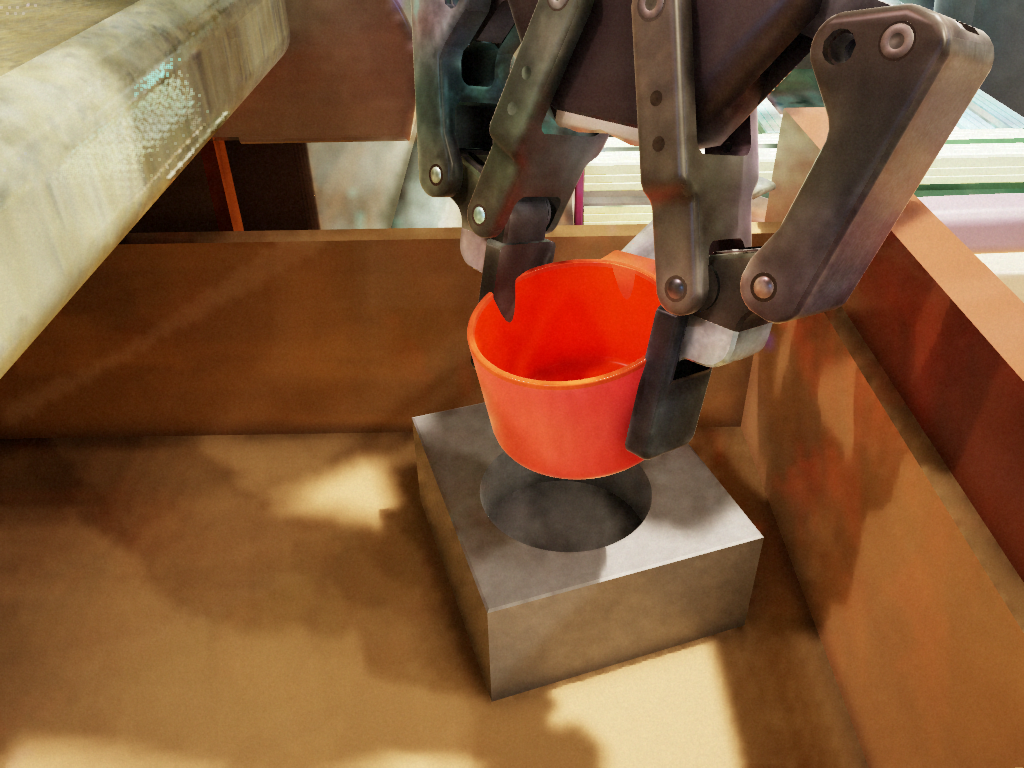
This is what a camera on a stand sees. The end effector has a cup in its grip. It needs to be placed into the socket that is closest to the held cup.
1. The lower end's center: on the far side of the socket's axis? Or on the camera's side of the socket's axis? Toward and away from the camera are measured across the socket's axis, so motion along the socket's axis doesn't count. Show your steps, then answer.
Lower end at (585, 418), socket at (565, 488)
Gap along the axis ≈ 41.3 mm
Pushed straight in, it lands at (580, 525)
Its miss has a component of 35.9 px towards the camera
Scale that way ≈ 2.21 px/mm
Offset = 35.9 / 2.21 = 16.2 mm
=> camera's side
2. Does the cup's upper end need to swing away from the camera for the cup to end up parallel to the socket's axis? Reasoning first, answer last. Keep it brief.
Lower end at (585, 418)
30 mm back along its center line: (573, 332)
If it were straight, that would be at (589, 325)
The difference has a component of 6.0 px towards the camera
At about 2.03 px/mm, that's 6.0 / 2.03 = 3.0 mm
Its upper end leans asin(3.0 / 30) = 6° that way, so its lower end points away from the camera
=> yes
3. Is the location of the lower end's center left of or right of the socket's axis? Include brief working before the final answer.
Lower end at (585, 418), socket at (565, 488)
Gap along the axis ≈ 41.3 mm
Pushed straight in, it lands at (580, 525)
Its miss has a component of 16.1 px right
Scale that way ≈ 3.19 px/mm
Offset = 16.1 / 3.19 = 5.0 mm
=> right
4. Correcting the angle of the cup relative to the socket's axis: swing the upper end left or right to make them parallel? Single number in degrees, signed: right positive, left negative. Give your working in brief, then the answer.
Lower end at (585, 418)
30 mm back along its center line: (573, 332)
If it were straight, that would be at (589, 325)
The difference has a component of 15.8 px left
At about 3.92 px/mm, that's 15.8 / 3.92 = 4.0 mm
Its upper end leans asin(4.0 / 30) = 8° that way, so its lower end points right
=> 8
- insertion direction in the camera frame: [0.02, 0.82, 0.57]
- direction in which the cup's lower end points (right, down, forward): [0.16, 0.75, 0.64]
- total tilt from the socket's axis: 10°
